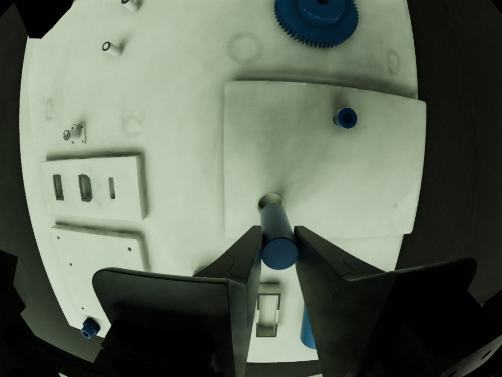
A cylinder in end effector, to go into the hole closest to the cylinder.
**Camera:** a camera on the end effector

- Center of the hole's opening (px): (271, 206)
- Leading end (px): (273, 215)
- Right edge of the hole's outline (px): (283, 203)
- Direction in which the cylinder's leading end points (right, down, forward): [0.03, -0.22, 0.97]
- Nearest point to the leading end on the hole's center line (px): (272, 212)
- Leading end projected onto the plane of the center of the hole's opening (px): (271, 208)
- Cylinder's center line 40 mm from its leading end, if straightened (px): (279, 244)

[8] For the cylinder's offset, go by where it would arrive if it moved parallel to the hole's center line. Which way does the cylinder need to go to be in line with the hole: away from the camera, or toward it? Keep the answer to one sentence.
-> It needs to go toward the camera.

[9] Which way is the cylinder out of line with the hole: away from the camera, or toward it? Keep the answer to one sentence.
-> It is out of line away from the camera.

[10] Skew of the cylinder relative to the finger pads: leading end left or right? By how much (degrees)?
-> Right, 1°

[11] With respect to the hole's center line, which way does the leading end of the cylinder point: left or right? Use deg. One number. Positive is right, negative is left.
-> 0
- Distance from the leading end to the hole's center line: 1.8 mm
